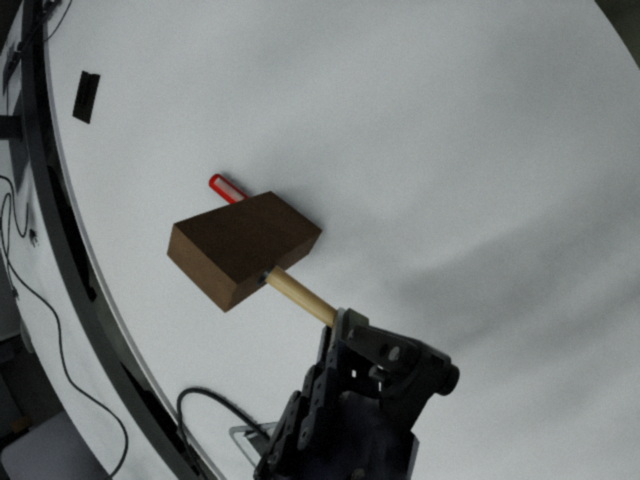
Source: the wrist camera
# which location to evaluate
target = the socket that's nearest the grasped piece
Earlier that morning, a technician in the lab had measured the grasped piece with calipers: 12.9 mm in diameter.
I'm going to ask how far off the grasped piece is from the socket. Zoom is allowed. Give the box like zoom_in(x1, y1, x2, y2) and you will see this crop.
zoom_in(220, 230, 330, 340)
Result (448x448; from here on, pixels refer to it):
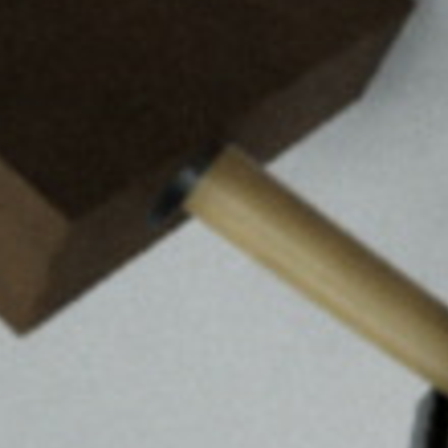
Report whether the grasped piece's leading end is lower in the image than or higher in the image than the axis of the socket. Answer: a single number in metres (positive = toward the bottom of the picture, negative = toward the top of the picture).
-0.0050
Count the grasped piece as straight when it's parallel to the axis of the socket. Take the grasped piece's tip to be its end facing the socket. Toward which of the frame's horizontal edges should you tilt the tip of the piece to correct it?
Toward the top edge
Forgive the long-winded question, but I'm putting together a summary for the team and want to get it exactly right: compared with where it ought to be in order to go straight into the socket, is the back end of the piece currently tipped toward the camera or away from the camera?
Away
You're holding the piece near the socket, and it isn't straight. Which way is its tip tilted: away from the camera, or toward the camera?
toward
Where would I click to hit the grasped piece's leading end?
[208, 177]
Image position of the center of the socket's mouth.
[178, 192]
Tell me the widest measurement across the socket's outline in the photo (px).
84 px
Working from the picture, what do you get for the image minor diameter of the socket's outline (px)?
22 px
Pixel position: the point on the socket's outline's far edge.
[186, 198]
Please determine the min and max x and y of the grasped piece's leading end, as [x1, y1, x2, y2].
[184, 144, 233, 210]
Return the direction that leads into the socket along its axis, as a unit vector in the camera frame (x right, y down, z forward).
[-0.77, -0.60, 0.20]
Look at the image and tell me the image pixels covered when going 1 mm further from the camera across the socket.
1.6
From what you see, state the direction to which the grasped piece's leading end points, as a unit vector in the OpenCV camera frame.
[-0.81, -0.58, 0.08]
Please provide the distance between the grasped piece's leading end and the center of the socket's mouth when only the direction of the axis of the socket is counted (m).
0.0025 m
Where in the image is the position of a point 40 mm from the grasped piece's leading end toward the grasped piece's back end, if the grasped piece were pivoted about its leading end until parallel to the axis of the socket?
[403, 338]
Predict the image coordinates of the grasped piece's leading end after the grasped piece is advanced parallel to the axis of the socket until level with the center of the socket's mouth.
[197, 167]
